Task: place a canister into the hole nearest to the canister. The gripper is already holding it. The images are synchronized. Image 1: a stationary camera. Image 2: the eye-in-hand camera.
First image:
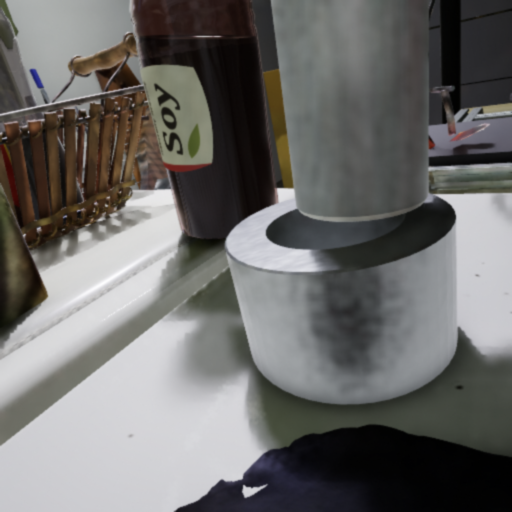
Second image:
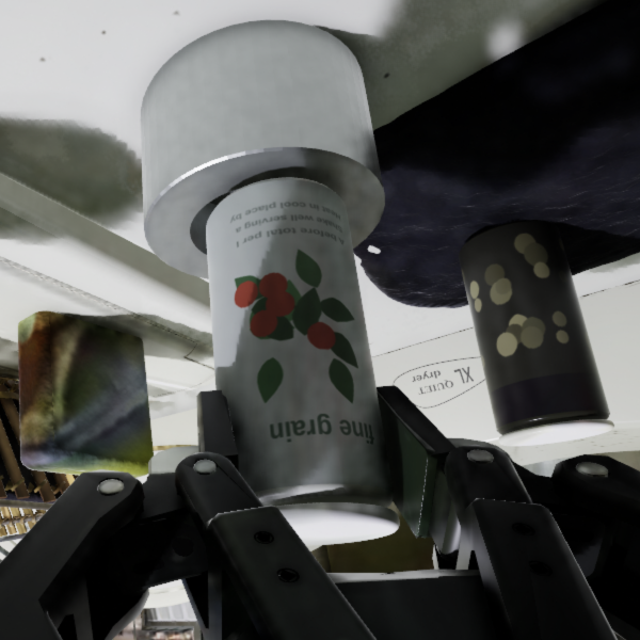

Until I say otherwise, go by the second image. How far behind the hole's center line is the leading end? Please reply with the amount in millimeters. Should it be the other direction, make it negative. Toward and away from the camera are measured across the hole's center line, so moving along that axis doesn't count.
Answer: -8.9

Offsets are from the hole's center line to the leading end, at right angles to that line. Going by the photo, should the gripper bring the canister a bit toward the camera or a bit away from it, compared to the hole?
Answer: A bit away from the camera, 8.9 mm.

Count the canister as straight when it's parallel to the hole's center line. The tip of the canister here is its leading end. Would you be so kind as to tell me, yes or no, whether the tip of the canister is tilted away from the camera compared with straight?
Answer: Yes

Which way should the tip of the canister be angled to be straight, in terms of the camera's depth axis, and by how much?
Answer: Toward the camera, 3.1°

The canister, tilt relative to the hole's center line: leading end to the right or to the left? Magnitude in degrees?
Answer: 1.0° right
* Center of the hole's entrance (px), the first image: [332, 220]
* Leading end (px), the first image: [360, 204]
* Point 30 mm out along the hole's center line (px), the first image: [320, 129]
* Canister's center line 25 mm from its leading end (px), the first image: [354, 126]
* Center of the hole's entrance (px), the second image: [262, 227]
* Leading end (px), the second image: [274, 220]
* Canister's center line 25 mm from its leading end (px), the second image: [281, 293]
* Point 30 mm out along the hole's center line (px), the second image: [271, 314]
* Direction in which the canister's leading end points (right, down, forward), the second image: [-0.02, -0.92, 0.38]
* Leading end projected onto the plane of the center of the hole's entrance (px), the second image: [273, 209]
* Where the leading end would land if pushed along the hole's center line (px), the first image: [361, 214]

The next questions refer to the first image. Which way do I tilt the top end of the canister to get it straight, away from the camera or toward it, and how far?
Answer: Toward the camera, 2.7 degrees

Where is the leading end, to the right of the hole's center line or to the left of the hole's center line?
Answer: Right
